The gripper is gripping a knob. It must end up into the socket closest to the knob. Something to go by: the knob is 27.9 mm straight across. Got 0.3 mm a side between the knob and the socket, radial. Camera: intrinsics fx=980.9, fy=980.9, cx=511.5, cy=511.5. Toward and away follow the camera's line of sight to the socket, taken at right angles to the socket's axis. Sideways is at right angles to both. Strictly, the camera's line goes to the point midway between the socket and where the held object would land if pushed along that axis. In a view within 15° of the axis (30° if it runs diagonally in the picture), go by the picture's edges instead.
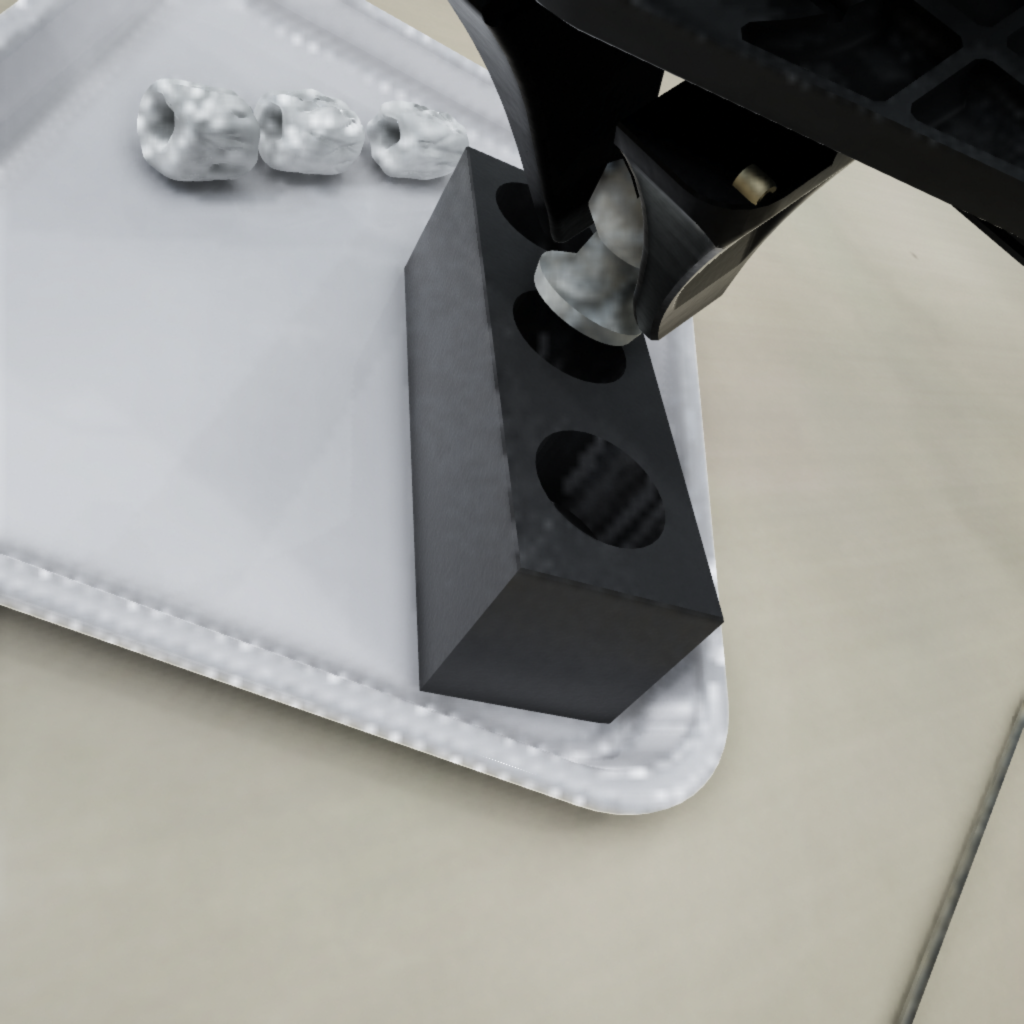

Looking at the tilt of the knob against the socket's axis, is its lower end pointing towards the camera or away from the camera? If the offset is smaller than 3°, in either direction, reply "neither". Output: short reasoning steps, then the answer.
If it were straight, the knob would be seen about 62° from end-on
It's seen about 68° from end-on
Its tail end leans 68 - 62 = 6° away from the camera, so its lower end points towards the camera
Answer: towards
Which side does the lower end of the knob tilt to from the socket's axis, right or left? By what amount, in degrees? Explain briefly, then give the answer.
Lower end at (583, 306)
20 mm back along its center line: (635, 233)
If it were straight, that would be at (632, 234)
The difference has a component of 1.6 px right
At about 4.77 px/mm, that's 1.6 / 4.77 = 0.3 mm
Its tail end leans asin(0.3 / 20) = 1° that way, so its lower end points left
Answer: 1° left
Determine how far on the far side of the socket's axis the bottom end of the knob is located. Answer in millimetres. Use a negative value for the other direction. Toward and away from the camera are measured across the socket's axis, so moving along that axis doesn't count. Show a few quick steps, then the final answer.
Lower end at (583, 306), socket at (570, 335)
Gap along the axis ≈ 3.6 mm
Pushed straight in, it lands at (575, 317)
Its miss has a component of 17.4 px away from the camera
Scale that way ≈ 2.25 px/mm
Offset = 17.4 / 2.25 = 7.7 mm
Answer: 7.7
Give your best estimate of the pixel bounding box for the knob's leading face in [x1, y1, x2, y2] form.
[532, 266, 633, 347]
